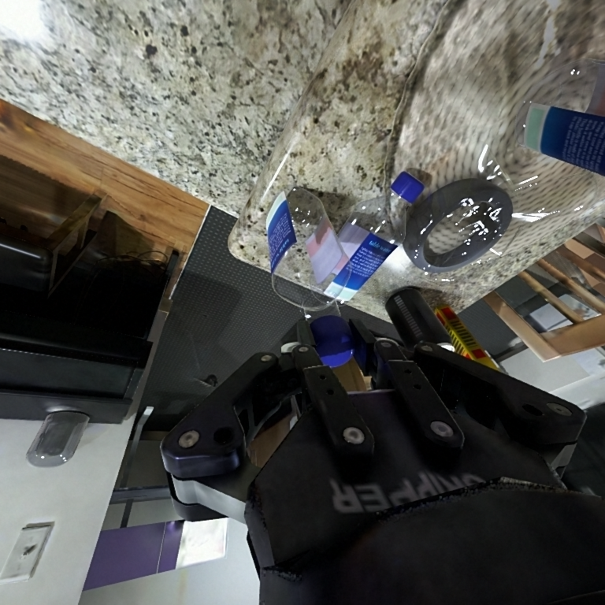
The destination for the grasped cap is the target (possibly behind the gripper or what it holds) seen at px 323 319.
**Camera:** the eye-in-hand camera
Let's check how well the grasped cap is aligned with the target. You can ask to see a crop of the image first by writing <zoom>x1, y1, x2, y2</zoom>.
<zoom>260, 300, 360, 400</zoom>
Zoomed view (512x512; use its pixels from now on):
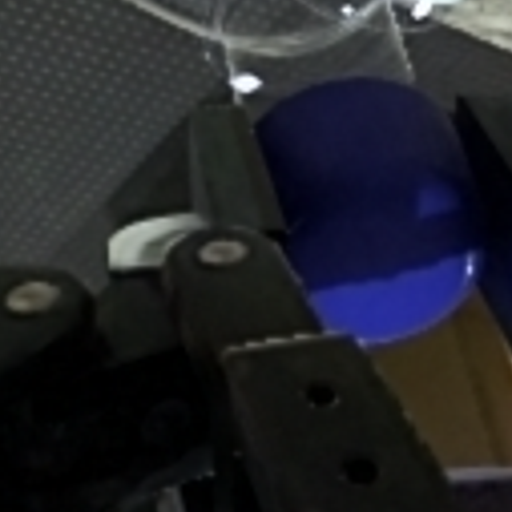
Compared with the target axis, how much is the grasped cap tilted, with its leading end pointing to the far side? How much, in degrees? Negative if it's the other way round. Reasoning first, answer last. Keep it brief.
If it were straight, the grasped cap would be seen about 56° from end-on
It's seen about 42° from end-on
Its rear end leans 56 - 42 = 14° to the near side, so its leading end points to the far side
=> 14
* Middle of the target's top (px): [326, 97]
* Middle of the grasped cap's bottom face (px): [345, 167]
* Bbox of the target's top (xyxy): [239, 36, 413, 152]
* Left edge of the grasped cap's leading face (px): [235, 197]
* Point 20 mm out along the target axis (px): [359, 213]
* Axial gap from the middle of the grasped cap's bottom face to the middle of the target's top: 12.3 mm
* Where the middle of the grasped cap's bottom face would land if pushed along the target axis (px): [326, 98]
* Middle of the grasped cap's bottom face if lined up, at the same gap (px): [345, 166]
